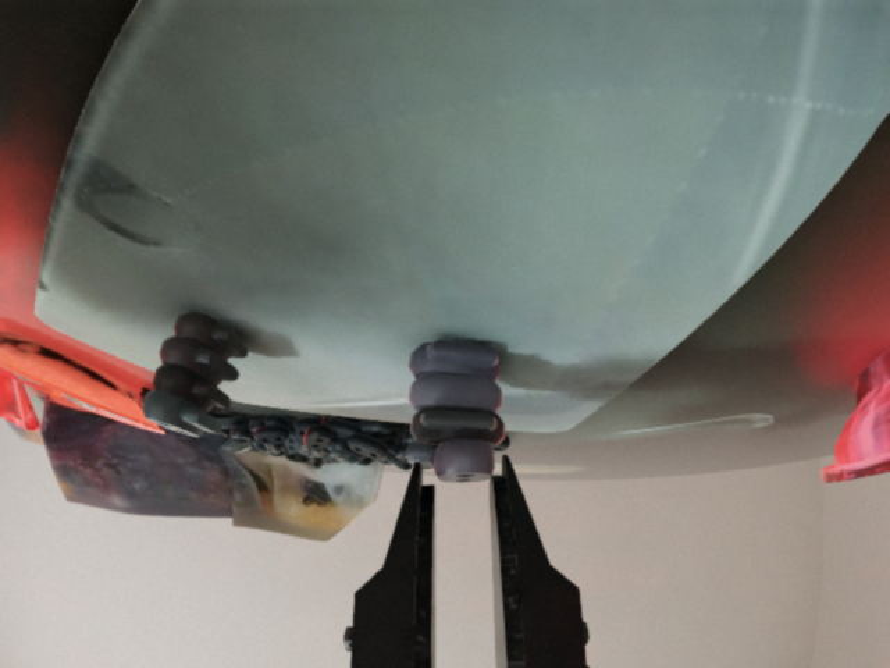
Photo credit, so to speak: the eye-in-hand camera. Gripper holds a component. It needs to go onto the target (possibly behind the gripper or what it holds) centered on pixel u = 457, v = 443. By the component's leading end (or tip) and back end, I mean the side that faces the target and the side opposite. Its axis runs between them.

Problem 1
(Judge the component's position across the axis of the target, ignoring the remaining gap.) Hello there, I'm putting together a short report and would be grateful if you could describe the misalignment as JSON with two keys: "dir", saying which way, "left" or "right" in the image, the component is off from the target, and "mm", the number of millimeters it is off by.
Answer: {"dir": "right", "mm": 1.6}
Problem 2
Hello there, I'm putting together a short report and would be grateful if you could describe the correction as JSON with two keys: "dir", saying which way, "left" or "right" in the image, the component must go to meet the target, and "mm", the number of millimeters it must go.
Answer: {"dir": "left", "mm": 1.6}
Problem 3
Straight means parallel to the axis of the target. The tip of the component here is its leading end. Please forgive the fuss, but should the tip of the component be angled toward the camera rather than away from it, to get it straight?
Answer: Yes
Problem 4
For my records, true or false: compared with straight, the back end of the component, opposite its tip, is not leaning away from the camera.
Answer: True
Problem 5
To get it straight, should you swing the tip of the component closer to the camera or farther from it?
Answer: closer
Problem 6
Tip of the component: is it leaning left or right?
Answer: Left.
